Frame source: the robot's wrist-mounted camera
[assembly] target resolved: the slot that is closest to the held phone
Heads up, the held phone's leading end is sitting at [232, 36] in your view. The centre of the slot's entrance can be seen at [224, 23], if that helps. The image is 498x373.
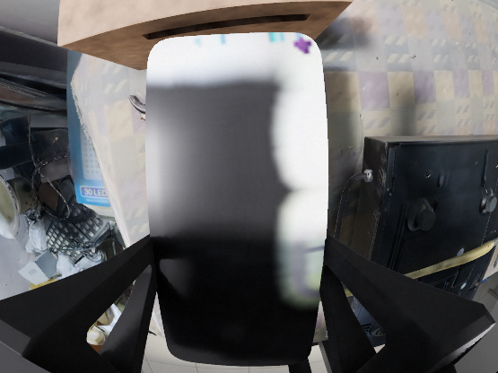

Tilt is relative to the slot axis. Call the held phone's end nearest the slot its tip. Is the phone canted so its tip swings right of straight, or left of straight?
Right

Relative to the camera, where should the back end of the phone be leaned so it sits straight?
Away from the camera
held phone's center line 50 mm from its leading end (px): [235, 161]
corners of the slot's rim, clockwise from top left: [141, 35], [310, 13], [306, 20], [148, 40]
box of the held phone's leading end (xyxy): [160, 32, 306, 44]
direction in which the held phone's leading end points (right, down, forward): [-0.02, -1.00, 0.06]
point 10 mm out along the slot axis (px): [227, 46]
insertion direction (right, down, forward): [-0.11, -0.99, -0.07]
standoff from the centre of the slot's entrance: 6.0 mm
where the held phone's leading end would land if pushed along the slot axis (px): [231, 22]
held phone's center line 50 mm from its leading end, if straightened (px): [246, 158]
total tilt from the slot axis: 9 degrees
